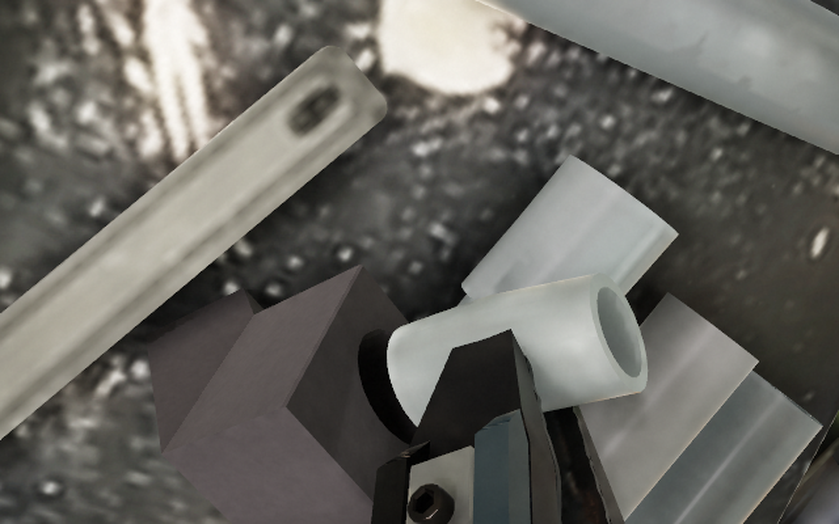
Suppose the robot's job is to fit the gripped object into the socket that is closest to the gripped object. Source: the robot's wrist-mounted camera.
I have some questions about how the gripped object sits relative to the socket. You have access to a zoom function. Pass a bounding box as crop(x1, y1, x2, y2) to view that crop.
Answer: crop(270, 44, 750, 524)
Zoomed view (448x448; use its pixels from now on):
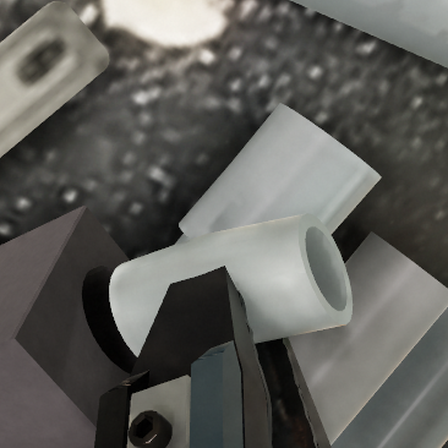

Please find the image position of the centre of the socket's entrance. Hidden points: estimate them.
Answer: (121, 321)

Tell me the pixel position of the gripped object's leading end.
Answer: (144, 315)

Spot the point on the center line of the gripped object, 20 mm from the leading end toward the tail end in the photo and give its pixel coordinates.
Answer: (237, 291)

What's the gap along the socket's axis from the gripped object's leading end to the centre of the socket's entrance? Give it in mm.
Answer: 6.6 mm

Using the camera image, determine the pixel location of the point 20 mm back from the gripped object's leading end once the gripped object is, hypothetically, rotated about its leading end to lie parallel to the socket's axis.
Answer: (235, 282)

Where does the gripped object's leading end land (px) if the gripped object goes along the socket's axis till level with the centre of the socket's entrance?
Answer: (117, 325)

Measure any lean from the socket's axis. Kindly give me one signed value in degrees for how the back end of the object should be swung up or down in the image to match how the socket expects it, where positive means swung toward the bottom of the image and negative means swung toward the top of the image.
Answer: -5°

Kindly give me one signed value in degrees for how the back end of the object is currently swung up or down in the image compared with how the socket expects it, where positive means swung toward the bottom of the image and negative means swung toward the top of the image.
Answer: +5°

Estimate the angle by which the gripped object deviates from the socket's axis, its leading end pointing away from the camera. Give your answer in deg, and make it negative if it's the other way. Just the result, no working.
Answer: +1

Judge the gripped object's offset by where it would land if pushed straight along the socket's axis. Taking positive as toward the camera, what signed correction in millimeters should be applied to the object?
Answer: -1.8 mm

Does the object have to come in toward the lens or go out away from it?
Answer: out
